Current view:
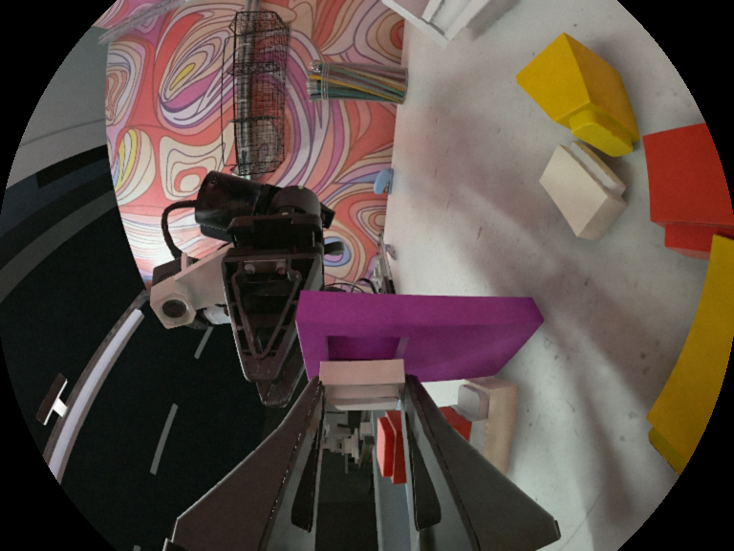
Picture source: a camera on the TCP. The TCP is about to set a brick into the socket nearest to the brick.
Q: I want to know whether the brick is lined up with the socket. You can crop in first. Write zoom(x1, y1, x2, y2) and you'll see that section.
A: zoom(280, 260, 440, 420)
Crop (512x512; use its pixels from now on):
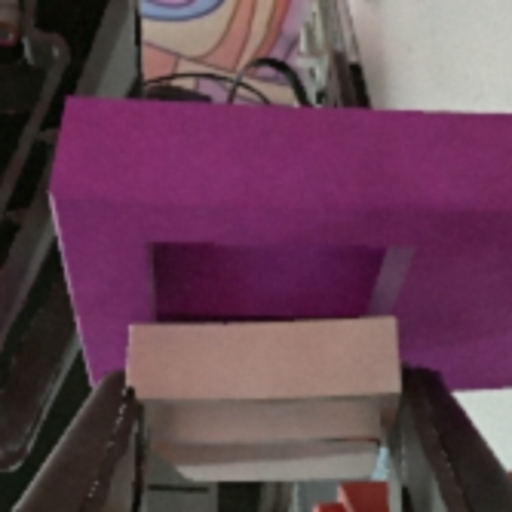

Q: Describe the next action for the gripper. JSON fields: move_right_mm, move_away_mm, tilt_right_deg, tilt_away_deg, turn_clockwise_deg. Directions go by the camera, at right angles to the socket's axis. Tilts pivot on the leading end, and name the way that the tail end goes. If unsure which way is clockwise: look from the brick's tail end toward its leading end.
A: {"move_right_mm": 0.2, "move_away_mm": -2.9, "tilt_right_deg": 1, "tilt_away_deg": -8, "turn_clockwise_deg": 10}

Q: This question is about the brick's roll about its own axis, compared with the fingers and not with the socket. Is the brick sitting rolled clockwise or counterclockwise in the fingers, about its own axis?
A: Counterclockwise

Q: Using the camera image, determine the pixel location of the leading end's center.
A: (271, 362)

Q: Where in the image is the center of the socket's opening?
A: (271, 312)

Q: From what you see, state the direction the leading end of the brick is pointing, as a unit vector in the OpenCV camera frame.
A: [-0.01, -0.77, 0.64]

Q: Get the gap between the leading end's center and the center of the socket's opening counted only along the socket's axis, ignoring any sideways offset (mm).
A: 6.2 mm

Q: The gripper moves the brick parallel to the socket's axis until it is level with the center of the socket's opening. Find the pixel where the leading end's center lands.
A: (270, 322)

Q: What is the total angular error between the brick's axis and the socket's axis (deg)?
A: 8°
